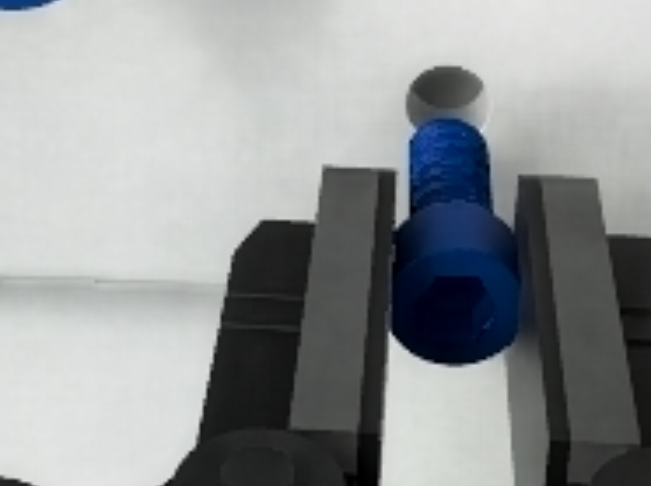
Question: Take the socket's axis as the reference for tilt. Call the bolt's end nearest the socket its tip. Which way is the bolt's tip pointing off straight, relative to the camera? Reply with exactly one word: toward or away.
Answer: toward

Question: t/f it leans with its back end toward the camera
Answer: false

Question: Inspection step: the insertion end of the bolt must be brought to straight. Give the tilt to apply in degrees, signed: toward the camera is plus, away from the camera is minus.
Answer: -5°
